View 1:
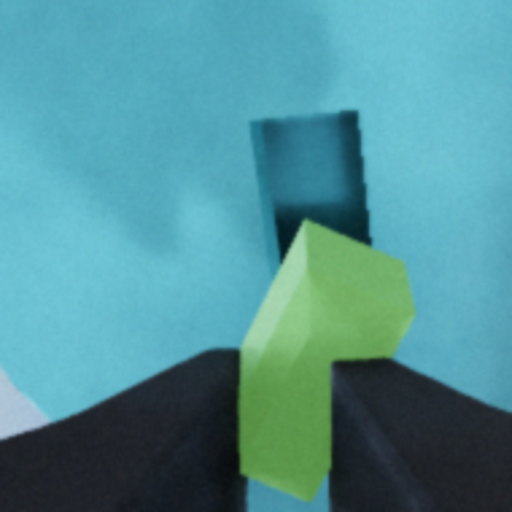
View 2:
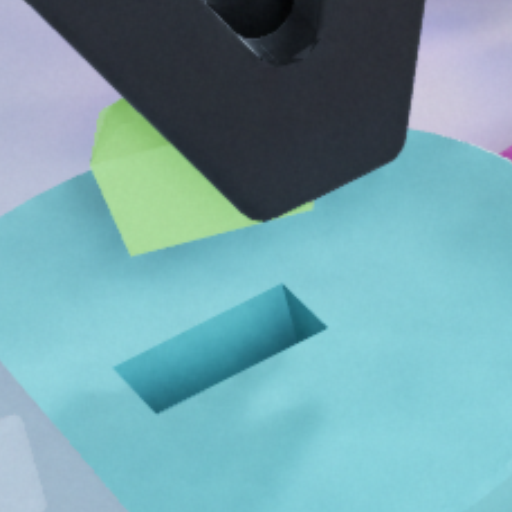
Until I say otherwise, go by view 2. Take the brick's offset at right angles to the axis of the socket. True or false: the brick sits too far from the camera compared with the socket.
True
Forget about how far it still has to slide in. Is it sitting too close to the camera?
No
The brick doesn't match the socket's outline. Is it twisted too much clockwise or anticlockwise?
clockwise
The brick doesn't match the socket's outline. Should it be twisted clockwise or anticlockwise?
anticlockwise
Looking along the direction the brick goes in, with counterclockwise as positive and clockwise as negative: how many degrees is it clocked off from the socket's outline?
-32°
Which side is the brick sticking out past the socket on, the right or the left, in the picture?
right
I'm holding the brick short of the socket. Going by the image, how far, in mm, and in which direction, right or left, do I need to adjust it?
3.6 mm, left
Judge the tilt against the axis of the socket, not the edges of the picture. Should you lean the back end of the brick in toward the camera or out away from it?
toward
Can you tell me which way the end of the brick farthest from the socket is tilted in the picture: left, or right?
Left
